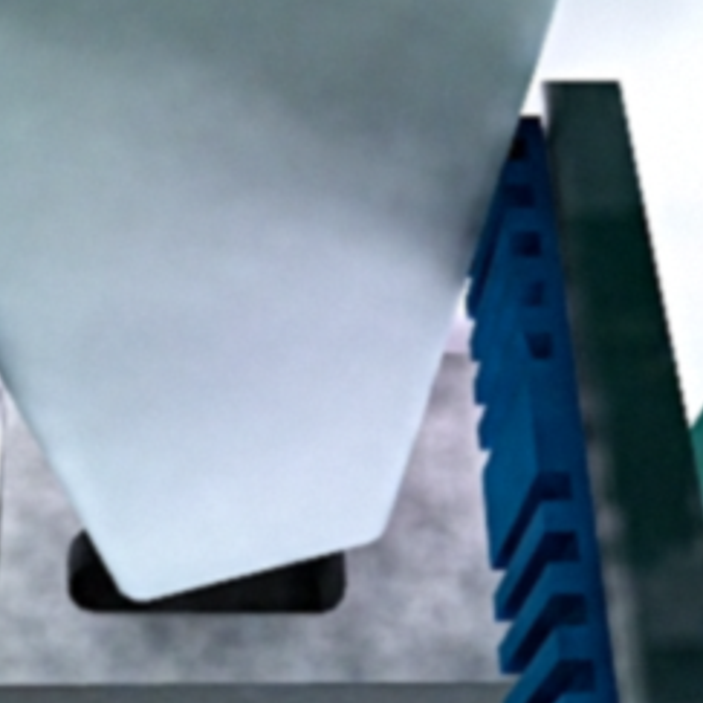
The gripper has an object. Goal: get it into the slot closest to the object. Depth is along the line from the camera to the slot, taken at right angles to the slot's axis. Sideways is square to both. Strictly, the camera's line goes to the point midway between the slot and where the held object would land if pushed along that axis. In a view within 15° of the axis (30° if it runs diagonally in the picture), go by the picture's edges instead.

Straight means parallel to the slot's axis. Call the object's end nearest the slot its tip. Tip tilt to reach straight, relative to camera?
5° toward the camera.
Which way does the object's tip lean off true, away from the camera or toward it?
Away
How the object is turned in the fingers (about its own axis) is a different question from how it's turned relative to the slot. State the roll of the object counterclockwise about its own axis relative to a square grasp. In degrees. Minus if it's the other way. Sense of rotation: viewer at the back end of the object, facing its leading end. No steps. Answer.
13
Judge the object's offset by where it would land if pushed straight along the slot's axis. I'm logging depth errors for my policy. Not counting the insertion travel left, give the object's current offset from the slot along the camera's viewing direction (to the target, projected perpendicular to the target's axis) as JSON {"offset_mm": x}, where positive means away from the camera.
{"offset_mm": 5.2}
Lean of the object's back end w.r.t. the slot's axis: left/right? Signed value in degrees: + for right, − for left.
-7
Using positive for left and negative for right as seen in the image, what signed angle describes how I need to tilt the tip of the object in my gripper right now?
7°
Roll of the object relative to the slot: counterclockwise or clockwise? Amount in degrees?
13° counterclockwise
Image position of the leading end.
[249, 532]
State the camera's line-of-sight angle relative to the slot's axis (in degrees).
15
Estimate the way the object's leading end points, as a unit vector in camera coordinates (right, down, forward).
[-0.04, 0.35, 0.93]
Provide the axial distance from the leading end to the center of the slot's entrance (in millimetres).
8.8
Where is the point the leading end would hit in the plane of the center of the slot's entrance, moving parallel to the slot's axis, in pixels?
[242, 547]
